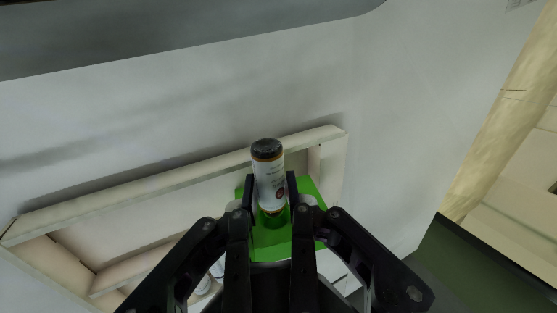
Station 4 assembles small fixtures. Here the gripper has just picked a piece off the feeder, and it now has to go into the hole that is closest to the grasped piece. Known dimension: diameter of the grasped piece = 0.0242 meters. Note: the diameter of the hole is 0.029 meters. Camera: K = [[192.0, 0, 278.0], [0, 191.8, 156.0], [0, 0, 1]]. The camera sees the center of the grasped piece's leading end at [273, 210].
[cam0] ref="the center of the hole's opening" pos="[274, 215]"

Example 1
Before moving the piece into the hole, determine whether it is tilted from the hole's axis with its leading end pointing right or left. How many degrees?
1° left

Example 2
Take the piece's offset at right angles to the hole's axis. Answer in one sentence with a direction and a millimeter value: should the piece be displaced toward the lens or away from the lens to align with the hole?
It should be displaced 2.5 mm toward the lens.

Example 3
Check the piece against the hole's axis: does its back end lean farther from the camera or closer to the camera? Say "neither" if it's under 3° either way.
neither

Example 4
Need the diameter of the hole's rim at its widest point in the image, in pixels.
32

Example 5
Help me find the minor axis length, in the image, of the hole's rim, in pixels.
25

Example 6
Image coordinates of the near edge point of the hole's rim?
[276, 229]

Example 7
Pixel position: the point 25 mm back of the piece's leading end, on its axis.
[271, 190]

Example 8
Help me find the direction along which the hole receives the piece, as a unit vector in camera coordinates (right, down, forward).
[0.08, 0.83, 0.56]

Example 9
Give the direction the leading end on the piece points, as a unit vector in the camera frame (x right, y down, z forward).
[0.06, 0.83, 0.55]

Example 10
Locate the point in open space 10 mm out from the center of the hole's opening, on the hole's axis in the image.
[273, 208]

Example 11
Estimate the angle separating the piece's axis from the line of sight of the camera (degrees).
41

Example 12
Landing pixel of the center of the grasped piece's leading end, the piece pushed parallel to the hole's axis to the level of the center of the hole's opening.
[273, 213]
